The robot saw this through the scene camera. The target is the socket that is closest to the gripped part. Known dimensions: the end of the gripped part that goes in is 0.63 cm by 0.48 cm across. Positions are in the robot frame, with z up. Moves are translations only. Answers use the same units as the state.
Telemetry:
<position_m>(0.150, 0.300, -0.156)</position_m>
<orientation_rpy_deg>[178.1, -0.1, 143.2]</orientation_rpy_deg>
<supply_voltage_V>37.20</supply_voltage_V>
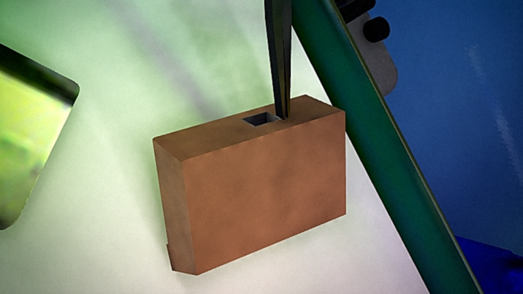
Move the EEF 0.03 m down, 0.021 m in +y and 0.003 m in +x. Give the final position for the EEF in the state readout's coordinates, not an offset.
(0.153, 0.321, -0.186)
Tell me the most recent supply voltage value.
37.20 V
